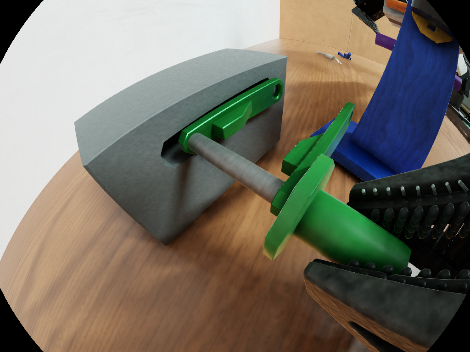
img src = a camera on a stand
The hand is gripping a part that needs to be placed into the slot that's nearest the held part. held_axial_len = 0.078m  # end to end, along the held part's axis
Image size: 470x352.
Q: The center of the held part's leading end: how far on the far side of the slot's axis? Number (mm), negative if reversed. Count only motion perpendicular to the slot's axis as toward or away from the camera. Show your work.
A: Leading end at [238, 107], slot at [228, 115]
Gap along the axis ≈ 1.3 mm
Pushed straight in, it lands at [236, 106]
Its miss has a component of 4.1 px away from the camera
Scale that way ≈ 1.33 px/mm
Offset = 4.1 / 1.33 = 3.1 mm
So: +3.1

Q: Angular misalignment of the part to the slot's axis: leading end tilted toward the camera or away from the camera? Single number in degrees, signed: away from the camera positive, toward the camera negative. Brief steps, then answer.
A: If it were straight, the part would be seen about 54° from end-on
It's seen about 52° from end-on
Its tail end leans 54 - 52 = 2° toward the camera, so its leading end points away from the camera
So: +2

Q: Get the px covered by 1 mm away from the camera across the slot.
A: 1.4

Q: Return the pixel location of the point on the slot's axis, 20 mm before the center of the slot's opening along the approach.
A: [265, 131]

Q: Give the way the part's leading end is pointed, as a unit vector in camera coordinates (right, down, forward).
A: [-0.73, -0.48, 0.49]

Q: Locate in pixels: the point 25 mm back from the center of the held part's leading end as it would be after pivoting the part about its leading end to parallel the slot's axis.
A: [286, 126]
